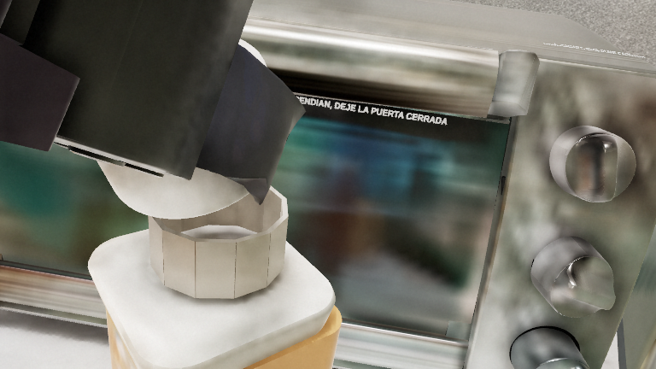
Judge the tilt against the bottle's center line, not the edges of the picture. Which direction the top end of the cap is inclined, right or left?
It is inclined to the left.

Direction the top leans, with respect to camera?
Toward the camera.

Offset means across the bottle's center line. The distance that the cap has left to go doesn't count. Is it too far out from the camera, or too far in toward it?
Too far in toward the camera, 4 mm.

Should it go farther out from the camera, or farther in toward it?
Farther out from the camera, 4 mm.

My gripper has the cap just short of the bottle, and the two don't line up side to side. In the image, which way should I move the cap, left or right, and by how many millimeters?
Right, 5 mm
